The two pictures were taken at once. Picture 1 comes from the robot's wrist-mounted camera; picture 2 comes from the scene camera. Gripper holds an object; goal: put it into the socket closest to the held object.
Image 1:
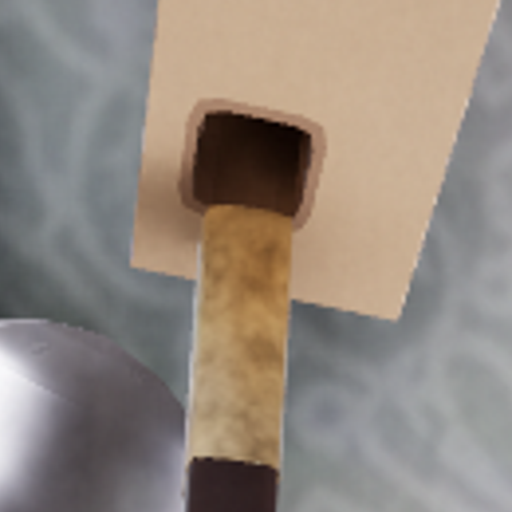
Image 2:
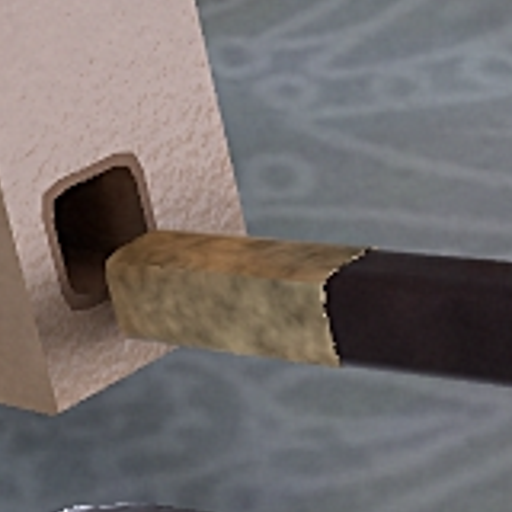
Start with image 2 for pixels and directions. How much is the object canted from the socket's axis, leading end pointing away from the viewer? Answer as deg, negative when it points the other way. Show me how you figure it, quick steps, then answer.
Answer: Leading end at [135, 282]
30 mm back along its center line: [455, 317]
If it were straight, that would be at [440, 328]
The difference has a component of 14.1 px away from the viewer
At about 10.08 px/mm, that's 14.1 / 10.08 = 1.4 mm
Its back end leans asin(1.4 / 30) = 3° that way, so its leading end points toward the viewer
Answer: -3
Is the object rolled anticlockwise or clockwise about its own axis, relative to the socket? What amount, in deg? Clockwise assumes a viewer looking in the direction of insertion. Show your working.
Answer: Across its leading end, its midline runs from [124, 239] to [146, 324]
Matched to the socket, that would run from [124, 239] to [145, 325]
So it's rolled about 1° anticlockwise
Answer: 1° anticlockwise
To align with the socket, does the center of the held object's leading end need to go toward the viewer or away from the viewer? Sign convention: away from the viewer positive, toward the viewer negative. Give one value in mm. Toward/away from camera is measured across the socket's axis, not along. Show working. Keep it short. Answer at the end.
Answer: Image 2: leading end at [135, 282], socket at [102, 230]
Image 1: leading end at [245, 235], socket at [251, 167]
Let g be the gap along the axis, d the offset away from image 2's camera, and s the offset downward in image 2
s ≈ 3.5 mm
In image 2 it looks 2.9 mm out along the axis: 0.65 g + 0.76 d - 0.01 s = 2.9
In image 1 it looks 0.2 mm across the axis (right is positive): 0.86 d - 0.51 s = 0.2
Solving: g = 1.8 mm, d = 2.3 mm
Answer: -2.3
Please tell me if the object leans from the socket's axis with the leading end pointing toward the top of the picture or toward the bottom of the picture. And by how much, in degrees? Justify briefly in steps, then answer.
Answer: Leading end at [135, 282]
30 mm back along its center line: [455, 317]
If it were straight, that would be at [440, 328]
The difference has a component of 12.4 px toward the top of the picture
At about 15.39 px/mm, that's 12.4 / 15.39 = 0.8 mm
Its back end leans asin(0.8 / 30) = 2° that way, so its leading end points toward the bottom of the picture
Answer: 2° down
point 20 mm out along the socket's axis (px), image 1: [222, 403]
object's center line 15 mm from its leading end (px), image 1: [235, 408]
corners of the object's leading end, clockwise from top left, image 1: [205, 190], [297, 203], [283, 277], [195, 264]
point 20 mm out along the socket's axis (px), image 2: [292, 254]
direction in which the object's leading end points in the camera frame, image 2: [-0.68, -0.07, 0.73]
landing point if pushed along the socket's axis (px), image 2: [119, 280]
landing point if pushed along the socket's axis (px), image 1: [247, 214]
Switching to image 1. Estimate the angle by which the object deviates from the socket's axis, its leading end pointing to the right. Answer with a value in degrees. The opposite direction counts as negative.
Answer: -3
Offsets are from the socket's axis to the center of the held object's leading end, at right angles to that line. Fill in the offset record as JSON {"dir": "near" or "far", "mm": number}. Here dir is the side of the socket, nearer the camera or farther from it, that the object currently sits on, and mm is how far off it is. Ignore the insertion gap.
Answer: {"dir": "far", "mm": 4.2}
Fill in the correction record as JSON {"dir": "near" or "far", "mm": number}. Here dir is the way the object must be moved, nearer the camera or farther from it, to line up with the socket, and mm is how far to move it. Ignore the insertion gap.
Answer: {"dir": "near", "mm": 4.2}
